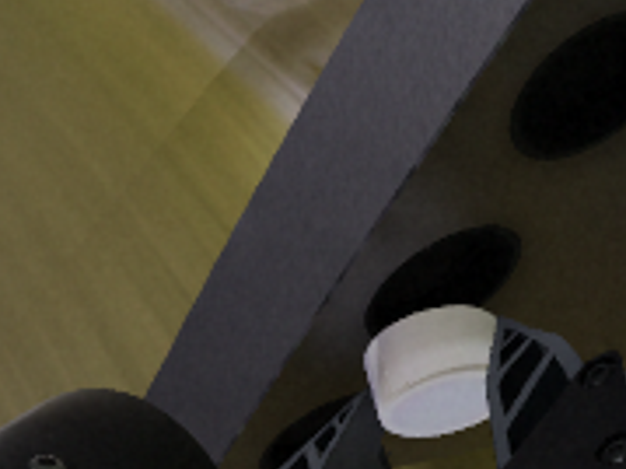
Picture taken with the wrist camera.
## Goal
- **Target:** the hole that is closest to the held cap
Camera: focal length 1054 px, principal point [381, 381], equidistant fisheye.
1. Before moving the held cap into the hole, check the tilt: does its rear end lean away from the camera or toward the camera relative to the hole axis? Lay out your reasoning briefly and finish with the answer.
If it were straight, the held cap would be seen about 66° from end-on
It's seen about 61° from end-on
Its rear end leans 66 - 61 = 5° toward the camera, so its leading end points away from the camera
Final answer: Toward

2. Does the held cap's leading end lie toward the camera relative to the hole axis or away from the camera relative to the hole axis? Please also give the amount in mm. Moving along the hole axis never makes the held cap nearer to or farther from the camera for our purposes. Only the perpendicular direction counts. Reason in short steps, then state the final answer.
Leading end at [431, 342], hole at [444, 286]
Gap along the axis ≈ 5.1 mm
Pushed straight in, it lands at [418, 322]
Its miss has a component of 17.2 px away from the camera
Scale that way ≈ 2.25 px/mm
Offset = 17.2 / 2.25 = 7.6 mm
Final answer: Away, 7.6 mm

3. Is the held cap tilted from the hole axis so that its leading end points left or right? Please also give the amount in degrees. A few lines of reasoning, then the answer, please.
Leading end at [431, 342]
10 mm back along its center line: [444, 386]
If it were straight, that would be at [455, 383]
The difference has a component of 10.9 px left
At about 5.17 px/mm, that's 10.9 / 5.17 = 2.1 mm
Its rear end leans asin(2.1 / 10) = 12° that way, so its leading end points right
Final answer: Right, 12 degrees

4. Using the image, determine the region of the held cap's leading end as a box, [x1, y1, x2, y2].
[363, 303, 497, 379]

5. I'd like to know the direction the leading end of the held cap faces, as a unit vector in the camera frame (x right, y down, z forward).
[-0.24, -0.86, 0.46]

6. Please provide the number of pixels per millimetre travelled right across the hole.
5.2
